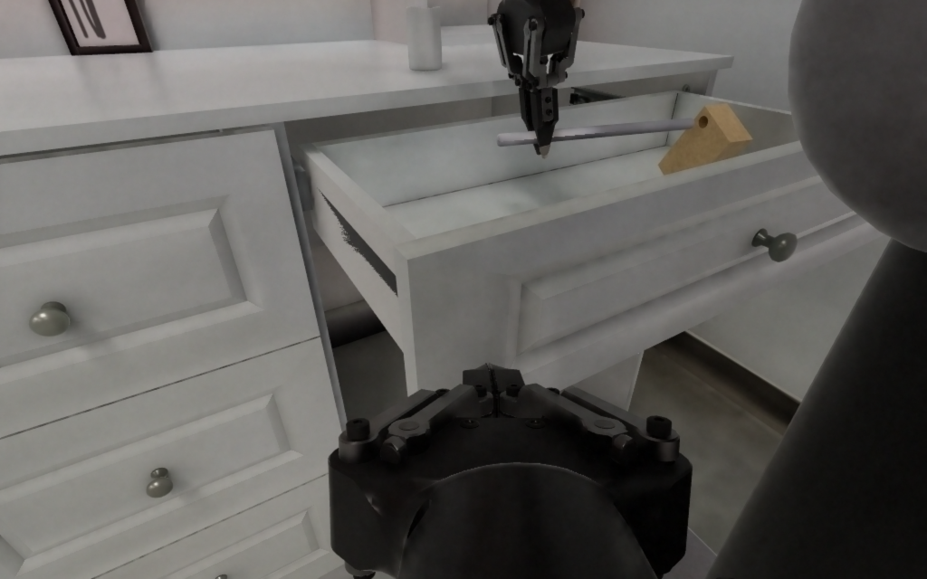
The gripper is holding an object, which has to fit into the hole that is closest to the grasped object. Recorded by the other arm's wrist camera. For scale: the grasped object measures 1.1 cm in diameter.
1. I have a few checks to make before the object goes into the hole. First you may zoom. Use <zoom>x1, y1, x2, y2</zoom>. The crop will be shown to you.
<zoom>630, 50, 730, 150</zoom>
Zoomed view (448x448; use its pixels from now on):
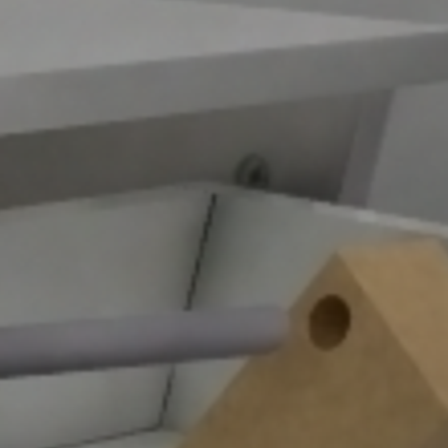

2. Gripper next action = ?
Move the object 5 mm further from the camera. Then push it straight in.
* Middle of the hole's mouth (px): (329, 322)
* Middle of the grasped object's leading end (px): (275, 328)
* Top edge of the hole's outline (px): (330, 294)
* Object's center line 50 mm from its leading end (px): (94, 344)
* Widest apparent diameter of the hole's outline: 56 px
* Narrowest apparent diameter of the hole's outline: 41 px
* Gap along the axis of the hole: 20 mm
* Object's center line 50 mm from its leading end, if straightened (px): (93, 348)
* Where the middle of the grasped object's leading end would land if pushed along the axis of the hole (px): (345, 321)
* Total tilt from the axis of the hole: 1.0 degrees
